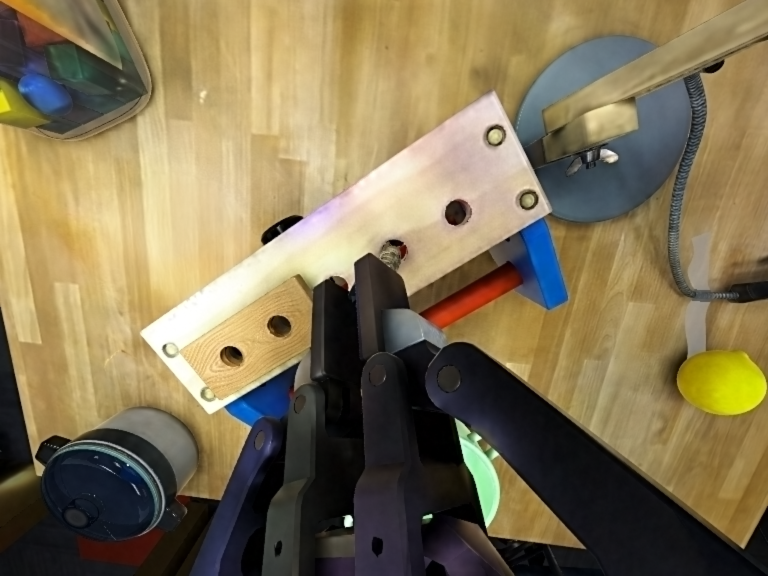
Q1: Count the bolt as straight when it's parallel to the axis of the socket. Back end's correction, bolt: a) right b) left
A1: a
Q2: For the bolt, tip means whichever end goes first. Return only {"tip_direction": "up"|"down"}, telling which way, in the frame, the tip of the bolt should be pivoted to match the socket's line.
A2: {"tip_direction": "down"}
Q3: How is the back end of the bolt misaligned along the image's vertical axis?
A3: Tilted down
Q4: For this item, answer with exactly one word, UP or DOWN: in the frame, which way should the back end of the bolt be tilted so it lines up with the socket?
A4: UP
